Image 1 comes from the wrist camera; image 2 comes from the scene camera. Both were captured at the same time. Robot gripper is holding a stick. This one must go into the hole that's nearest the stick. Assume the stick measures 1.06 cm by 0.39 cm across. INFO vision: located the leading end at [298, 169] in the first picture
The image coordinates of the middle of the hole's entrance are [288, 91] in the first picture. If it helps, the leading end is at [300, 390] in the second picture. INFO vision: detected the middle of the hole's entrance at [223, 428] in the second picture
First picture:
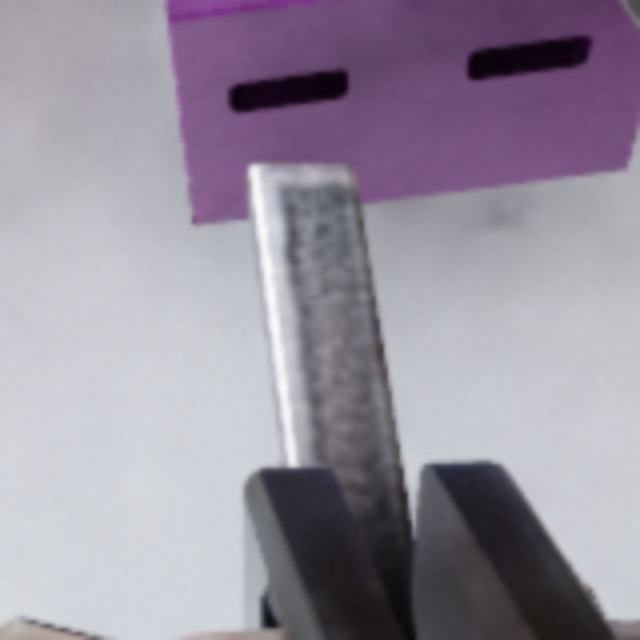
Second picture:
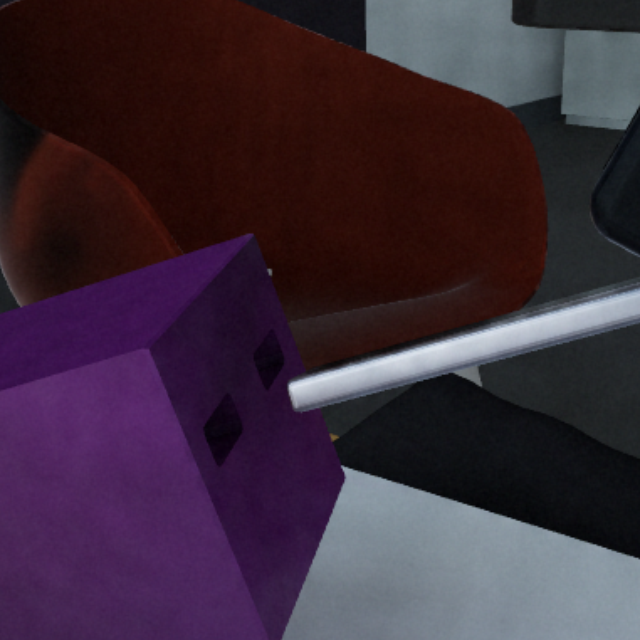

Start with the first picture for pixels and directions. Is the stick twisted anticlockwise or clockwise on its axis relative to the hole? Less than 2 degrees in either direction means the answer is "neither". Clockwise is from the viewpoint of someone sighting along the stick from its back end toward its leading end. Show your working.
Across its leading end, its midline runs from [245, 169] to [351, 169]
Matched to the hole, that would run from [244, 176] to [353, 162]
So it's rolled about 13° clockwise
So: Clockwise

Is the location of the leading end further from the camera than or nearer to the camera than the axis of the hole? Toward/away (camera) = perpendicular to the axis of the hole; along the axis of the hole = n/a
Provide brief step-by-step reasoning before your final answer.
The first picture: leading end at [298, 169], hole at [288, 91]
The second picture: leading end at [300, 390], hole at [223, 428]
Let g be the gap along the axis, d the offset away from the first picture's camera, and s the offset to the right in the first picture
s ≈ -0.2 mm
In the first picture it looks 7.7 mm out along the axis: 0.83 g + 0.56 d = 7.7
In the second picture it looks -1.9 mm across the axis (down is positive): 0.93 d - 0.38 s = -1.9
Solving: g = 10.7 mm, d = -2.1 mm
So: Nearer

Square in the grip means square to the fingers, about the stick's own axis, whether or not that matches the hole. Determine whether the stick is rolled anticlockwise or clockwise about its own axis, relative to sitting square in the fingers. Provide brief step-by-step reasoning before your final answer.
Across its leading end, its midline runs from [245, 169] to [351, 169]
Square in the fingers, that would run from [245, 172] to [352, 166]
So it's rolled about 5° clockwise
So: Clockwise
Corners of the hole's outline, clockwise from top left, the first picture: [227, 85], [348, 68], [348, 97], [230, 114]
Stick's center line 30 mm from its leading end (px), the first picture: [338, 446]
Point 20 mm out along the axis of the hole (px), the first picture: [315, 261]
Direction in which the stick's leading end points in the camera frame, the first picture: [-0.04, -0.89, 0.45]
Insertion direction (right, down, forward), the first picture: [-0.05, -0.89, 0.46]
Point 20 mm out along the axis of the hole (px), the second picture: [383, 385]
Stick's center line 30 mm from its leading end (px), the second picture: [559, 321]
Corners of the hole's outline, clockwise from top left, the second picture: [228, 389], [244, 428], [218, 470], [201, 428]
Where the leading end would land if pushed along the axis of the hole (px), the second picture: [216, 413]
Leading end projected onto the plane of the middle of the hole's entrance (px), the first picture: [285, 80]
